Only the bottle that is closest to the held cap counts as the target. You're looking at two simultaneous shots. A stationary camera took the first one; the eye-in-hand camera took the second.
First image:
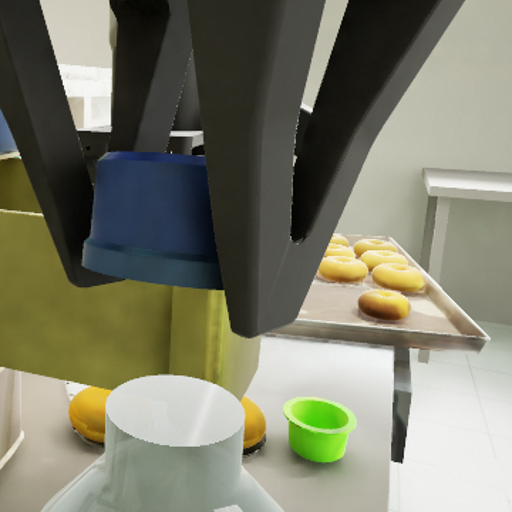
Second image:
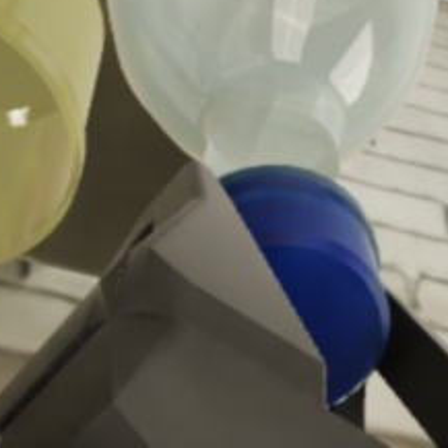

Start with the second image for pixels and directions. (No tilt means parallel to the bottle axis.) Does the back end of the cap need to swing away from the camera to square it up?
Yes
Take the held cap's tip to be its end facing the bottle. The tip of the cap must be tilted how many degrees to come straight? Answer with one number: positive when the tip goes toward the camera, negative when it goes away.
+10°
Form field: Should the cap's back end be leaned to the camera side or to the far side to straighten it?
The back end should be leaned 10° to the far side.
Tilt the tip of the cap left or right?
Right
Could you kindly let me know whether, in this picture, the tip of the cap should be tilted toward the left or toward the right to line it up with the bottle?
The tip should be tilted toward the right.
